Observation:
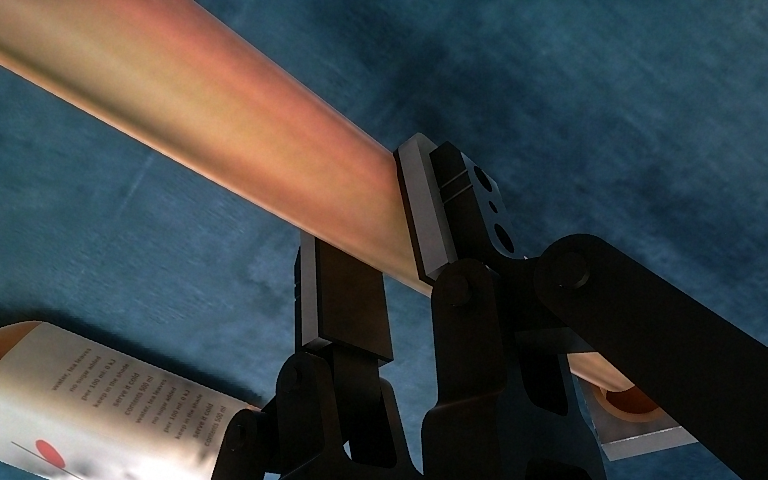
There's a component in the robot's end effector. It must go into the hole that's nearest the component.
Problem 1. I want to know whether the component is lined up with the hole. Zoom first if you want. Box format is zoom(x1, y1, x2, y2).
zoom(530, 280, 680, 430)
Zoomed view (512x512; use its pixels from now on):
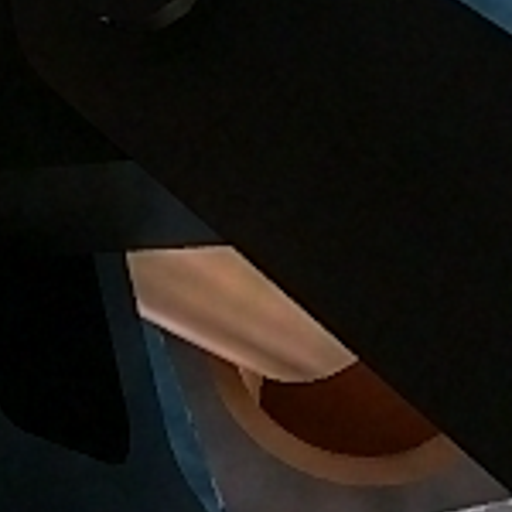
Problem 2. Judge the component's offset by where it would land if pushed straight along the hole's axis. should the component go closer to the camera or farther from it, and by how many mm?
closer to the camera, 6 mm
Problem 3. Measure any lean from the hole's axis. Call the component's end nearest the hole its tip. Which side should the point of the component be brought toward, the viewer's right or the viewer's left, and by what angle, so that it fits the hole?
The viewer's left, 16°
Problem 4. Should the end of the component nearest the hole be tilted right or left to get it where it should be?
left
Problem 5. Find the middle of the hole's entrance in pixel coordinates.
[351, 344]
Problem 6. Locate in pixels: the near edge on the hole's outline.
[382, 456]
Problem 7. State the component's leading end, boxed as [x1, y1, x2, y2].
[198, 195, 392, 382]
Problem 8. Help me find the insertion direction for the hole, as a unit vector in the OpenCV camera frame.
[0.44, 0.50, 0.75]
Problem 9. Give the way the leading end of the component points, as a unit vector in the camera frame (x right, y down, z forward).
[0.66, 0.40, 0.63]
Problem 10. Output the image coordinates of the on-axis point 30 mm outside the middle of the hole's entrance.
[331, 264]
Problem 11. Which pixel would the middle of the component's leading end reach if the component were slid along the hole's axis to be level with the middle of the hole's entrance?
[295, 299]
